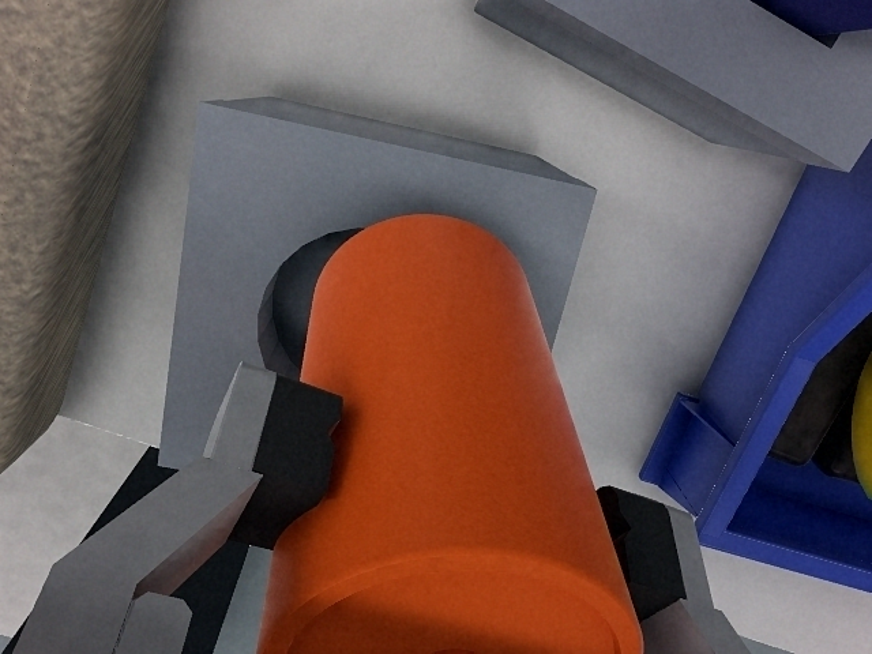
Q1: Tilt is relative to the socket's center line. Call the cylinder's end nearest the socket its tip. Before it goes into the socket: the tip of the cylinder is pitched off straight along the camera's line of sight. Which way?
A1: Toward the lens
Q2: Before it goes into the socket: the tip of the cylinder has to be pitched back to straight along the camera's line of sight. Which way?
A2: Away from the lens
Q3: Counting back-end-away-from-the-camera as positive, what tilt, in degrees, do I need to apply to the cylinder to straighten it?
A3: -14 degrees
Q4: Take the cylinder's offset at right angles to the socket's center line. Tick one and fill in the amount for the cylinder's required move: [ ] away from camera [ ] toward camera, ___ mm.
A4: Away from camera, 10.9 mm
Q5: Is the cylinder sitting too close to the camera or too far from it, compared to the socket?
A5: Too close
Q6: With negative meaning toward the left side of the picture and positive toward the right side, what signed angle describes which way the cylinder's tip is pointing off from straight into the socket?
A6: -3°
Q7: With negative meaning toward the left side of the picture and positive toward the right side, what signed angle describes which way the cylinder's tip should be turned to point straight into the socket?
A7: +3°
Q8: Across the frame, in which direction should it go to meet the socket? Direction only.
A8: left
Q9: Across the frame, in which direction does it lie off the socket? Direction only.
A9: right
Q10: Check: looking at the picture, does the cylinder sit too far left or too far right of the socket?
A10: Too far right
